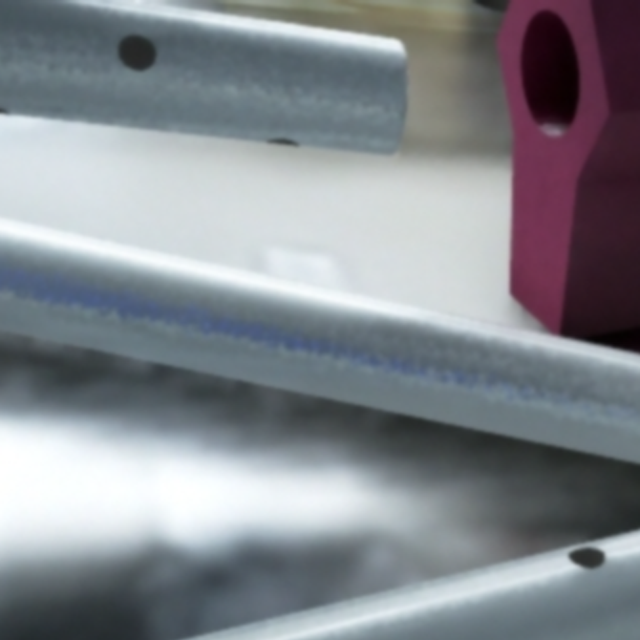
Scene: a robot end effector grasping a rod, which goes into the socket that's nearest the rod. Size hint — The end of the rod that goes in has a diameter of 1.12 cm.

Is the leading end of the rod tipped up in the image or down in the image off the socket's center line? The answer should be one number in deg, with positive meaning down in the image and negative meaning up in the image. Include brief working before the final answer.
Leading end at (399, 99)
30 mm back along its center line: (58, 55)
If it were straight, that would be at (68, 120)
The difference has a component of 67.2 px up in the image
At about 12.13 px/mm, that's 67.2 / 12.13 = 5.5 mm
Its tail end leans asin(5.5 / 30) = 11° that way, so its leading end points down in the image
Answer: 11

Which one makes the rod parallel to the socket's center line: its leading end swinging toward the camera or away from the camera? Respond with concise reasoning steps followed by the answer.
If it were straight, the rod would be seen about 68° from end-on
It's seen about 81° from end-on
Its tail end leans 81 - 68 = 13° away from the camera, so its leading end points toward the camera
Answer: away

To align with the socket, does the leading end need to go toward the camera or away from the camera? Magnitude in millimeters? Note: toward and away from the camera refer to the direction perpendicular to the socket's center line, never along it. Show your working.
Leading end at (399, 99), socket at (549, 74)
Gap along the axis ≈ 18.1 mm
Pushed straight in, it lands at (559, 88)
Its miss has a component of 9.1 px toward the camera
Scale that way ≈ 4.47 px/mm
Offset = 9.1 / 4.47 = 2.0 mm
Answer: away, 2.0 mm

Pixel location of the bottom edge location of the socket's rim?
(554, 136)
